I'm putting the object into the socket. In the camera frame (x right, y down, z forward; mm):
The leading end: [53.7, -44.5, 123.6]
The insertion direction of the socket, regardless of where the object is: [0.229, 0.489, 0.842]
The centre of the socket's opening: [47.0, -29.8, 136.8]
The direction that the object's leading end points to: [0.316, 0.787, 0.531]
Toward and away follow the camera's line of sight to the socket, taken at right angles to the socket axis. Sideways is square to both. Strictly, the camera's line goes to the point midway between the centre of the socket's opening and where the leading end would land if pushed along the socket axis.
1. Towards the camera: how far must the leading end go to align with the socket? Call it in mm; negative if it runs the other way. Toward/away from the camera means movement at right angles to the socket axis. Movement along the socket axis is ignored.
8.7
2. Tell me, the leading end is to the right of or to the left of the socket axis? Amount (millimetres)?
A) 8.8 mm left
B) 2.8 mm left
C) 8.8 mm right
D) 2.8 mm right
C
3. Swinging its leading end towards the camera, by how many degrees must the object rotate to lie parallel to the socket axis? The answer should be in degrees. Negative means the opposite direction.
-22
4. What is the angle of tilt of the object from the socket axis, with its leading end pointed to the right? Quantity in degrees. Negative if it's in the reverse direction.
13
